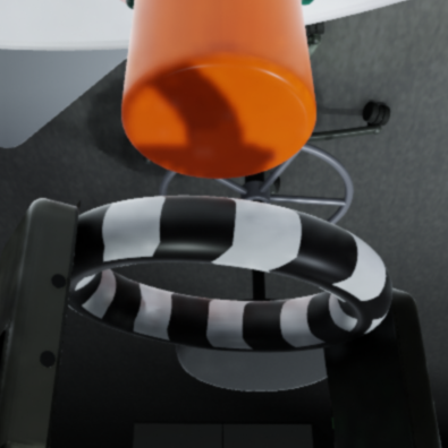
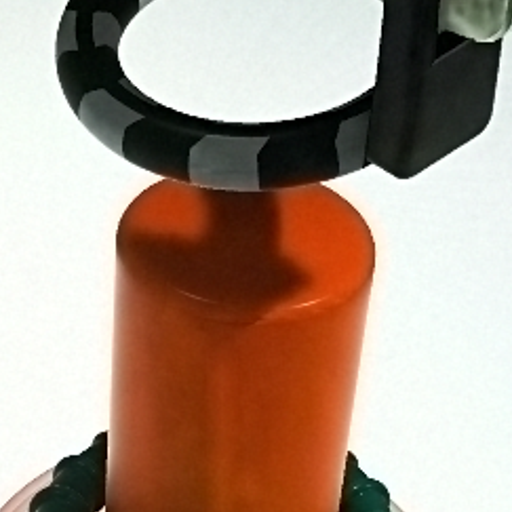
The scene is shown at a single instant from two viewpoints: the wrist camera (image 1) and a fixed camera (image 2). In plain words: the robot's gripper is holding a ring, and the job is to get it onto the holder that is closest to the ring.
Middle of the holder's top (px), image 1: (218, 130)
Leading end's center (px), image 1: (217, 255)
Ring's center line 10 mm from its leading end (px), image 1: (213, 310)
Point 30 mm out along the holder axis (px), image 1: (219, 260)
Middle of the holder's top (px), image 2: (247, 229)
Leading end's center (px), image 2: (261, 67)
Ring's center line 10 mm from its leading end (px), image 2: (258, 15)
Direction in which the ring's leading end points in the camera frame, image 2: [-0.01, 0.73, 0.69]
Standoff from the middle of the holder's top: 29.4 mm
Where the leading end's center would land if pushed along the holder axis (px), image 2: (246, 226)
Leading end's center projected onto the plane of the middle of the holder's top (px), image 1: (216, 127)

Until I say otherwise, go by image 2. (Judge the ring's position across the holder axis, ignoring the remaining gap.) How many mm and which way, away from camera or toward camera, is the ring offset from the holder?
0.7 mm away from the camera.

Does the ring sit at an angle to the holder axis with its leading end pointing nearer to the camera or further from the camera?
Further

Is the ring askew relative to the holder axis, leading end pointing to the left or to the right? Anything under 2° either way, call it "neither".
Right

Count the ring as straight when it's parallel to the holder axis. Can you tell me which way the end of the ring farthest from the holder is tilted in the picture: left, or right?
Left

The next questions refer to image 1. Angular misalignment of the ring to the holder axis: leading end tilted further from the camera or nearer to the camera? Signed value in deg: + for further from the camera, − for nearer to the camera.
-10
